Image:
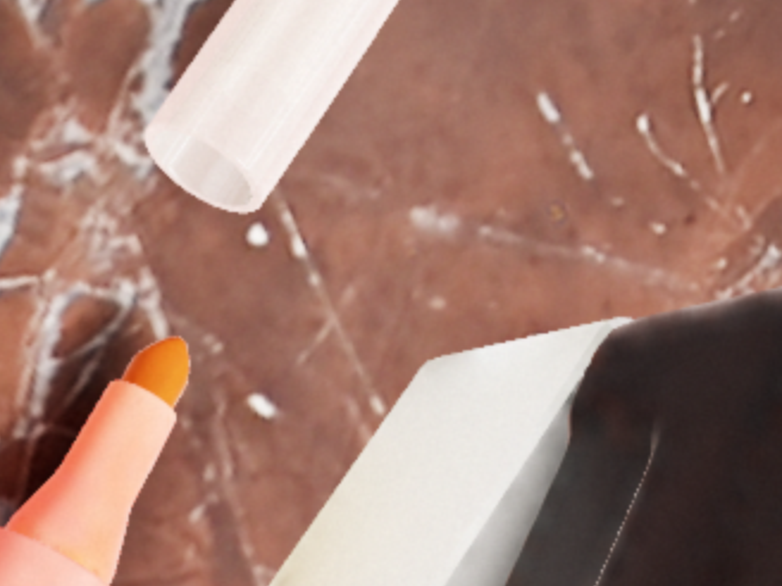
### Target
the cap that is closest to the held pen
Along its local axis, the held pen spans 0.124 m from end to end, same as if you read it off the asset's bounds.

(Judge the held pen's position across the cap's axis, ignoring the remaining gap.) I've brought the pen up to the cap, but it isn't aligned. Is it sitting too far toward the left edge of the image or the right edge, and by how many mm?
The right edge, 7.7 mm

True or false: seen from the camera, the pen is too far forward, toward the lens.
False

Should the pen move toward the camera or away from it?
toward

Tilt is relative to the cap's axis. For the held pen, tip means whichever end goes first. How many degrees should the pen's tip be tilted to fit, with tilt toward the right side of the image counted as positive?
4.2°

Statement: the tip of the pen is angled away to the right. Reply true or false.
false
